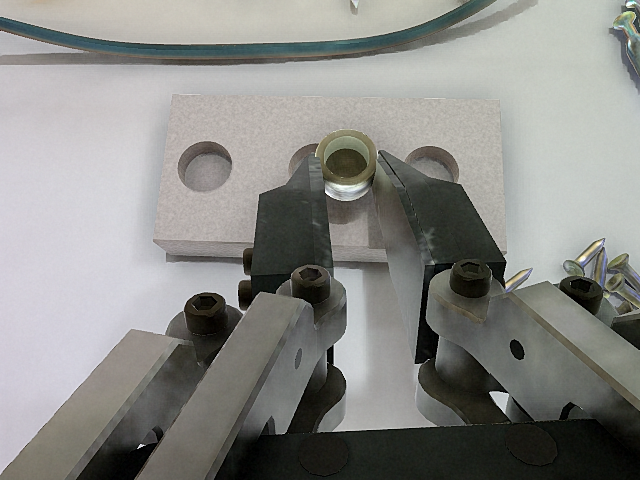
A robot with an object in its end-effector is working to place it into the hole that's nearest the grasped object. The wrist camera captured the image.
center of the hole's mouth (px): (316, 169)
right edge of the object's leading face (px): (373, 174)
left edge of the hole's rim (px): (288, 171)
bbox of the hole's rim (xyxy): [288, 143, 344, 195]
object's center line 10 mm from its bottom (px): (346, 159)
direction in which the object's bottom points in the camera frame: [0.03, 0.29, 0.96]
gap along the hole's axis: 9.5 mm
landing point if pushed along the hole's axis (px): (345, 189)
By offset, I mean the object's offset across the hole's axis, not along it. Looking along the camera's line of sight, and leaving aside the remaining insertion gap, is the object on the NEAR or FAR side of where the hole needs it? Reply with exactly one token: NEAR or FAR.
NEAR
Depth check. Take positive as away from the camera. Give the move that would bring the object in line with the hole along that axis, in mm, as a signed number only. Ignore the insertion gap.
+6.8
